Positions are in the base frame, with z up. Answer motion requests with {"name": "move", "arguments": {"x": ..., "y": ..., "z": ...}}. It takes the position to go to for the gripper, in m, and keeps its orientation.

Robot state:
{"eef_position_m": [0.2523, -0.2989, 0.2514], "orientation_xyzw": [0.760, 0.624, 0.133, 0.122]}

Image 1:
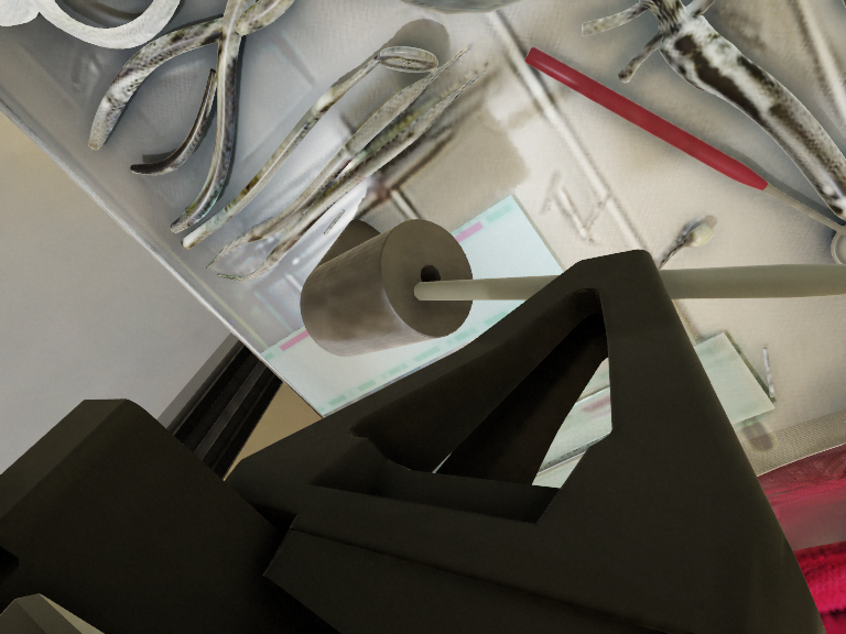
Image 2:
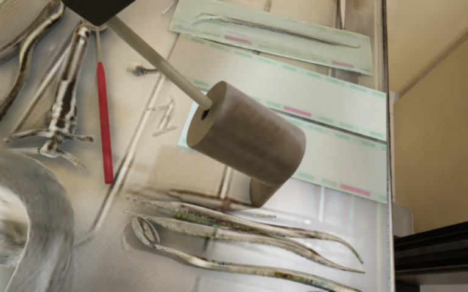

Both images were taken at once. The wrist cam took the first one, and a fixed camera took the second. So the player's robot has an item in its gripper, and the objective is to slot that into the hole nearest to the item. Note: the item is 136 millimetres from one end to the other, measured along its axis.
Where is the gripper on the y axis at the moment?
-0.2989
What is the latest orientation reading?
[0.760, 0.624, 0.133, 0.122]
